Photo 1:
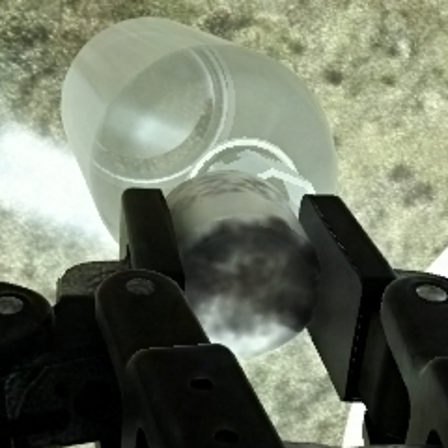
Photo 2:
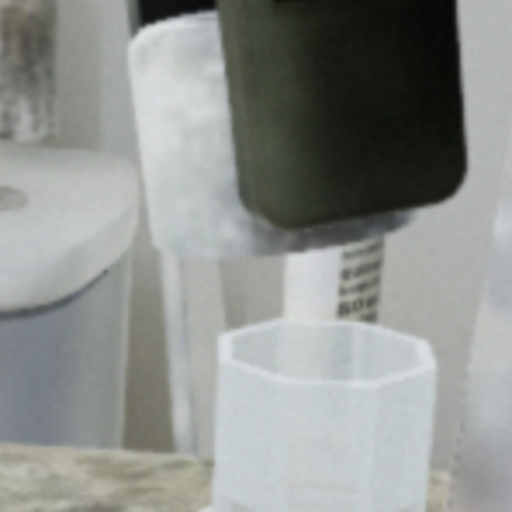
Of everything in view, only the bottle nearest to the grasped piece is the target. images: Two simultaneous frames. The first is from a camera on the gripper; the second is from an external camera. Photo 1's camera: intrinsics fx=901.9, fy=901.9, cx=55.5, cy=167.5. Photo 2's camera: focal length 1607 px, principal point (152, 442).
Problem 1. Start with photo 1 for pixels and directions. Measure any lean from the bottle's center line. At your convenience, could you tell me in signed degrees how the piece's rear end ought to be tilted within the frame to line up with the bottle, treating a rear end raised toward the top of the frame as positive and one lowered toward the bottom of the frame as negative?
+8°
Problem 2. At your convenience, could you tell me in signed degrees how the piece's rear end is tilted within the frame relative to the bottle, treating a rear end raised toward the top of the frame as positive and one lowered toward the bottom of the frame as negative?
-8°
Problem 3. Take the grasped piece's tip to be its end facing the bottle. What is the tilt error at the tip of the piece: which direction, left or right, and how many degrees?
Right, 4°
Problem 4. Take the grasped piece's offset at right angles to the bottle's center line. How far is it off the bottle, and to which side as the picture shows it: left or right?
12 mm to the left
